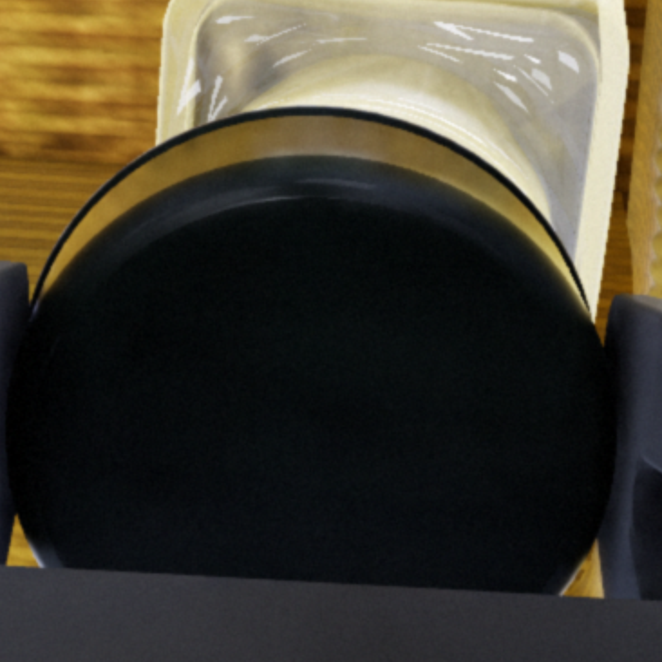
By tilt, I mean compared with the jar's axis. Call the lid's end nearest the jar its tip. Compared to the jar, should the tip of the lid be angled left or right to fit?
Right.
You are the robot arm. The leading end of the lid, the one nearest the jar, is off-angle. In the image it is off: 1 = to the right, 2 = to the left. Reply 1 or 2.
2
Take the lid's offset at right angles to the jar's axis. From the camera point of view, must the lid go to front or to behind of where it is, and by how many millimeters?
To front, 2.3 mm
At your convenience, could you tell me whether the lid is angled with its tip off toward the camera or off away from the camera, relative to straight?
Away
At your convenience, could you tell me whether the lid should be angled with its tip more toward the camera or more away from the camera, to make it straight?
Toward
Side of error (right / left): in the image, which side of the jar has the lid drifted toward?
Left
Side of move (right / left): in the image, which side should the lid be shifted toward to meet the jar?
Right
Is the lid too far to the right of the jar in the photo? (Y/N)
N
